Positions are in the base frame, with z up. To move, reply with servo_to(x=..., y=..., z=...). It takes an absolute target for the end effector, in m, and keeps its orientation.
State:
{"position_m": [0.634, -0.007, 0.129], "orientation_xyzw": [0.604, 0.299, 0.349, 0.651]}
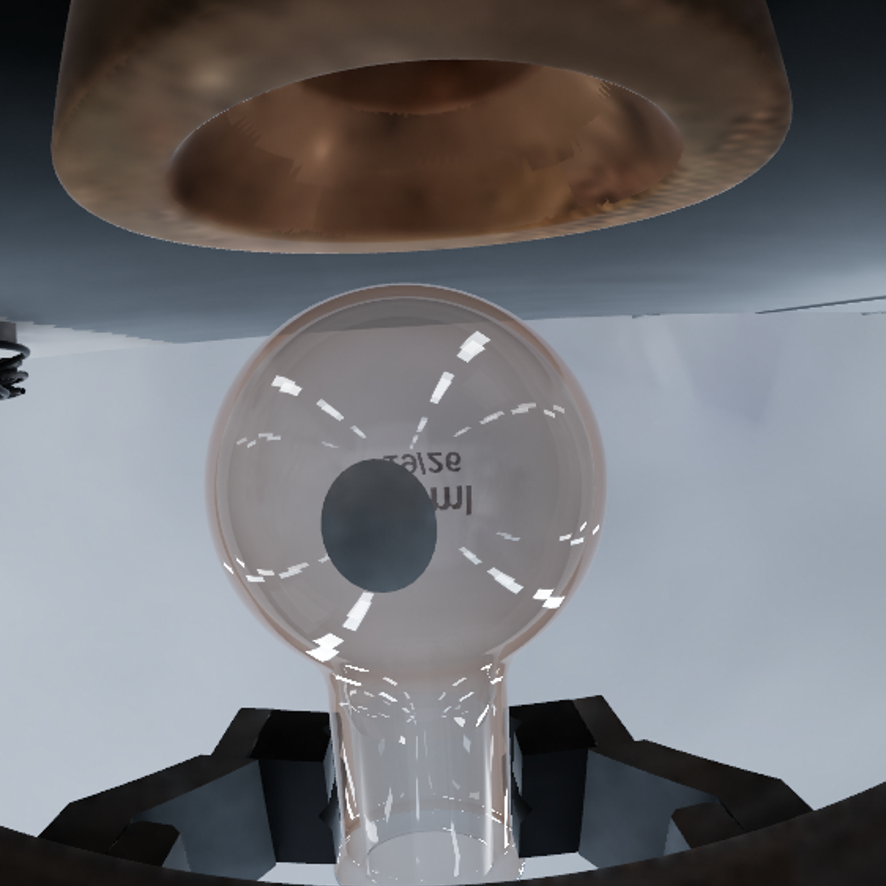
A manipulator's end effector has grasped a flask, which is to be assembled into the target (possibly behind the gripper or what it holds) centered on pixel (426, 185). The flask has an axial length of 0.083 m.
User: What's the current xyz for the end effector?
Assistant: [0.634, -0.007, 0.129]
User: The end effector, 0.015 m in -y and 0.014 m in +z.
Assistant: servo_to(x=0.634, y=-0.022, z=0.143)
